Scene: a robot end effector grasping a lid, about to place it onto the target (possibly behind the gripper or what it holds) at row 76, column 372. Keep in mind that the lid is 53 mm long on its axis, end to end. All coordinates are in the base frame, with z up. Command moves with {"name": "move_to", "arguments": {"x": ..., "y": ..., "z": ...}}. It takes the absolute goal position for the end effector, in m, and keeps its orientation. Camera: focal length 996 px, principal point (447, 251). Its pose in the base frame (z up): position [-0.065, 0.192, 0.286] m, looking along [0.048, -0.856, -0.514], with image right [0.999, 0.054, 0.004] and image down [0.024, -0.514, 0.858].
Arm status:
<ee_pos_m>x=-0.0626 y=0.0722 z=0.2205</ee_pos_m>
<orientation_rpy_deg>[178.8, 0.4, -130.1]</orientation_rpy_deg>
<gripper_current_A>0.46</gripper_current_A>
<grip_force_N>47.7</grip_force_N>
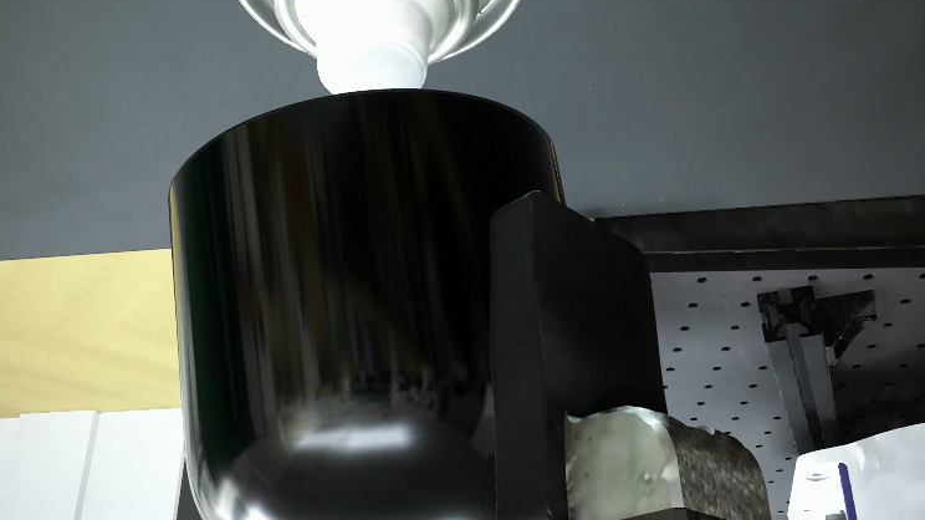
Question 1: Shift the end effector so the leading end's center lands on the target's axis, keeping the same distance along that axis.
{"name": "move_to", "arguments": {"x": -0.0626, "y": 0.0706, "z": 0.2205}}
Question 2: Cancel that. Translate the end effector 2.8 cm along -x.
{"name": "move_to", "arguments": {"x": -0.0906, "y": 0.0722, "z": 0.2205}}
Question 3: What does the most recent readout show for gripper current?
0.46 A
